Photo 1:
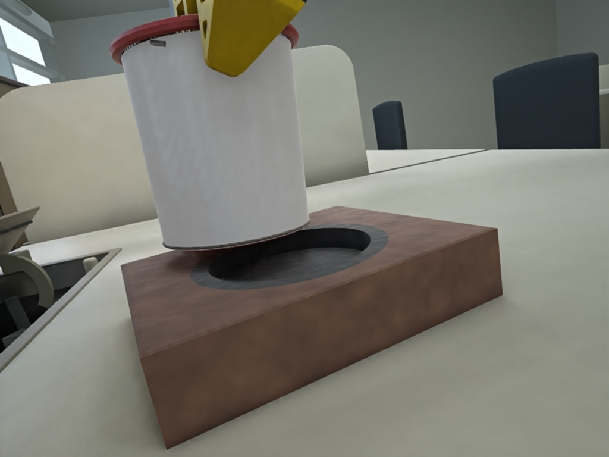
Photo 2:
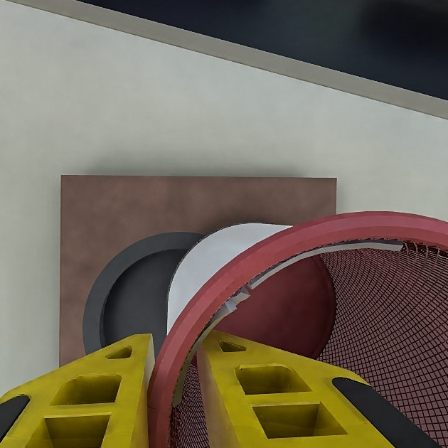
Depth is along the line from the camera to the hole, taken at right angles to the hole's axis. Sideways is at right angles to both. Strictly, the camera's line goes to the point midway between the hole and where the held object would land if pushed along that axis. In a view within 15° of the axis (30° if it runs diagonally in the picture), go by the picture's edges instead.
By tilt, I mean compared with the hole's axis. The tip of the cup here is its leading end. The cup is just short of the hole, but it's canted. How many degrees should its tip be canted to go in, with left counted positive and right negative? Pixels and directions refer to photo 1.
-3°
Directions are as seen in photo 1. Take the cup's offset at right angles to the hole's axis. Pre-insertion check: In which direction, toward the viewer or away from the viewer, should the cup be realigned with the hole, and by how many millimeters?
Toward the viewer, 26.9 mm
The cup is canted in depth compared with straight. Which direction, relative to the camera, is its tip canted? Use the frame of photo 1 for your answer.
Toward the camera
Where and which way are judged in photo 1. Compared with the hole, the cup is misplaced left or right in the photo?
Left
